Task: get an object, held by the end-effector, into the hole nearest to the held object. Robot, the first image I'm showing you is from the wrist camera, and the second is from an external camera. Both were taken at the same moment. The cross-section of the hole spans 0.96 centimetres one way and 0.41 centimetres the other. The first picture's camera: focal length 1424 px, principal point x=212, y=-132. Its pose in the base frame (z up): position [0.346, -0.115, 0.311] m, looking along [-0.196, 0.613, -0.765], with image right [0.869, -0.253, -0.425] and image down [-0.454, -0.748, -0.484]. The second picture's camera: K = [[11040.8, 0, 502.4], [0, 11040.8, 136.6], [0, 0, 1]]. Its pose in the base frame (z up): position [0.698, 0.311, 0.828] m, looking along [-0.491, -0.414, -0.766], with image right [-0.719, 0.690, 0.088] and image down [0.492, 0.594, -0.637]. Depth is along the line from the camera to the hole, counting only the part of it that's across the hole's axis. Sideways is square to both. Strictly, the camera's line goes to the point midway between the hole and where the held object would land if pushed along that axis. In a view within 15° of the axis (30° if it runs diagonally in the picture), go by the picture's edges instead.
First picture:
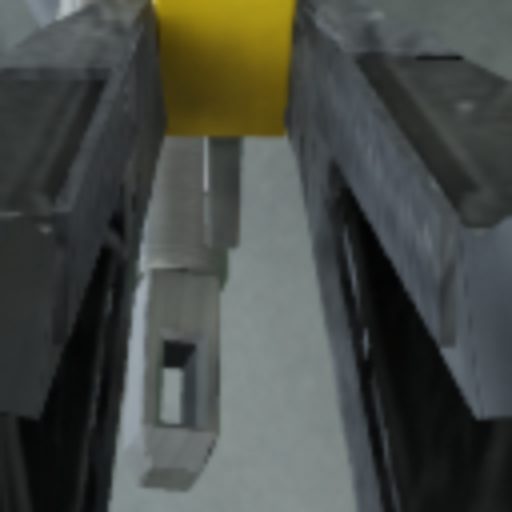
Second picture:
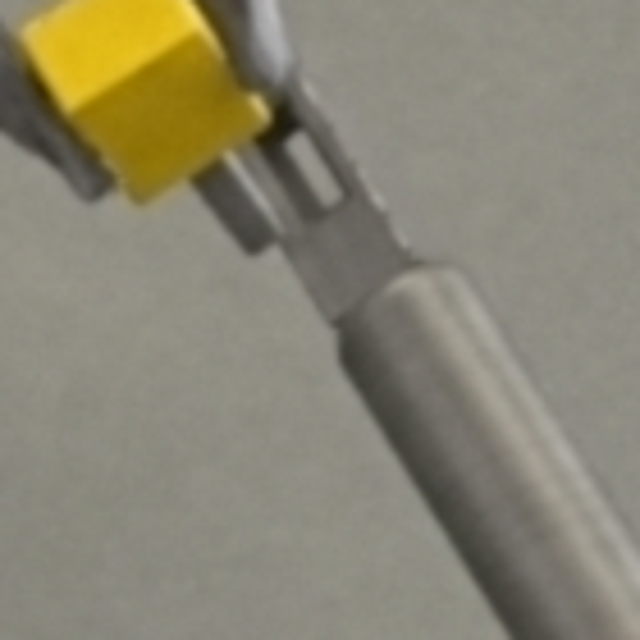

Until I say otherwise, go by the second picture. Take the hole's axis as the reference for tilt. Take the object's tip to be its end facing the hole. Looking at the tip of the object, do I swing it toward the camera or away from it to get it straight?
Toward
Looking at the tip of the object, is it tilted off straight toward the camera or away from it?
Away
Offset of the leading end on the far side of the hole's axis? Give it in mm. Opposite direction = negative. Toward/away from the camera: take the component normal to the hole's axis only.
-7
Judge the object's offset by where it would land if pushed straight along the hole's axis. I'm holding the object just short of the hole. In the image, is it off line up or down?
down
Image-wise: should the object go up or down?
Up
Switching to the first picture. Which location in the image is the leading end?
x=222, y=234
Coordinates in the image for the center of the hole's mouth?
x=181, y=378
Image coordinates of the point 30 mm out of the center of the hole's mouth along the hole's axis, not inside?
x=258, y=252
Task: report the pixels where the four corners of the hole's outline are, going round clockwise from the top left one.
x=163, y=333, x=202, y=339, x=200, y=425, x=160, y=420
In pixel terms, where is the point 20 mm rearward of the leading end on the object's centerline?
x=223, y=135
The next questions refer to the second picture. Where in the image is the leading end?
x=257, y=229
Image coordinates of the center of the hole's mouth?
x=289, y=161
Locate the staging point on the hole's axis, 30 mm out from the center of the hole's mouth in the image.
x=119, y=105
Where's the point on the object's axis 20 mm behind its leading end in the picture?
x=197, y=149
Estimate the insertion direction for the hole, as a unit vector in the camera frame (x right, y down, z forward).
[0.42, 0.14, 0.90]
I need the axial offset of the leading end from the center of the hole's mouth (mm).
16
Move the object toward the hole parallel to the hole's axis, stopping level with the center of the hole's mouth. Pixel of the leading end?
x=347, y=257
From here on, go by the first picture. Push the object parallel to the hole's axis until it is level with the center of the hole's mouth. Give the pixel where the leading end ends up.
x=185, y=301
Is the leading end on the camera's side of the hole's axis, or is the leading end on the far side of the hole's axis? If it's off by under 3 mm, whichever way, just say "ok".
far side
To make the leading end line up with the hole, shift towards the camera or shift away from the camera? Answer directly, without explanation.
towards
